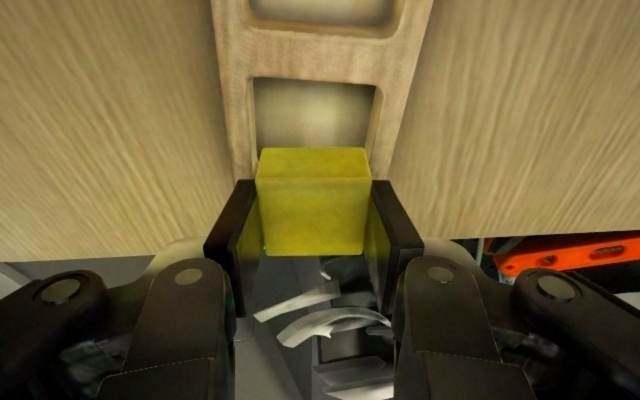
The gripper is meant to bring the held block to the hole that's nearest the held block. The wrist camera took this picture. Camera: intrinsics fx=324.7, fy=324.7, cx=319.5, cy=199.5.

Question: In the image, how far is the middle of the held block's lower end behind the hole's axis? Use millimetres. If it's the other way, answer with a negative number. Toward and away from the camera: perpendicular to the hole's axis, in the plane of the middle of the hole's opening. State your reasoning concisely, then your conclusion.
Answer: Leading end at [313, 186], hole at [312, 140]
Gap along the axis ≈ 6.2 mm
Pushed straight in, it lands at [313, 175]
Its miss has a component of 34.7 px away from the viewer
Scale that way ≈ 2.49 px/mm
Offset = 34.7 / 2.49 = 13.9 mm
Answer: 13.9
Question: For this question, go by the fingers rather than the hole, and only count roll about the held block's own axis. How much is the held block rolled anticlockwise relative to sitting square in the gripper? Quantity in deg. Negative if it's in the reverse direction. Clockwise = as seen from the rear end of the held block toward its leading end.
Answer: 1
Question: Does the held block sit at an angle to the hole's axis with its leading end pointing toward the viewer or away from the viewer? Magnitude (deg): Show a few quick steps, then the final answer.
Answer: Leading end at [313, 186]
10 mm back along its center line: [313, 205]
If it were straight, that would be at [313, 207]
The difference has a component of 1.1 px toward the viewer
At about 2.36 px/mm, that's 1.1 / 2.36 = 0.5 mm
Its rear end leans asin(0.5 / 10) = 3° that way, so its leading end points away from the viewer
Answer: 3 degrees away
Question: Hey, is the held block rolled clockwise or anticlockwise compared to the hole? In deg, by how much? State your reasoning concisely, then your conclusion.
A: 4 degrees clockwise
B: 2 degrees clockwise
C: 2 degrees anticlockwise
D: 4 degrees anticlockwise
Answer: Across its leading end, its midline runs from [266, 186] to [360, 186]
Matched to the hole, that would run from [266, 183] to [359, 189]
So it's rolled about 4° anticlockwise
Answer: D
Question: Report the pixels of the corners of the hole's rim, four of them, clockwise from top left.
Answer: [245, 74], [387, 86], [363, 190], [252, 184]
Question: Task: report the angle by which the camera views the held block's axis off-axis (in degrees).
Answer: 37
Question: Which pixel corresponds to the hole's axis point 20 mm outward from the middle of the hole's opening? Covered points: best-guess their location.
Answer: [313, 179]
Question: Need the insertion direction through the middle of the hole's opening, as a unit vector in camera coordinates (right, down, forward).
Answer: [-0.02, -0.67, 0.75]
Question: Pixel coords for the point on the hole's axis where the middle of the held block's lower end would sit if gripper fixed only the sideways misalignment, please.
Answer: [312, 151]
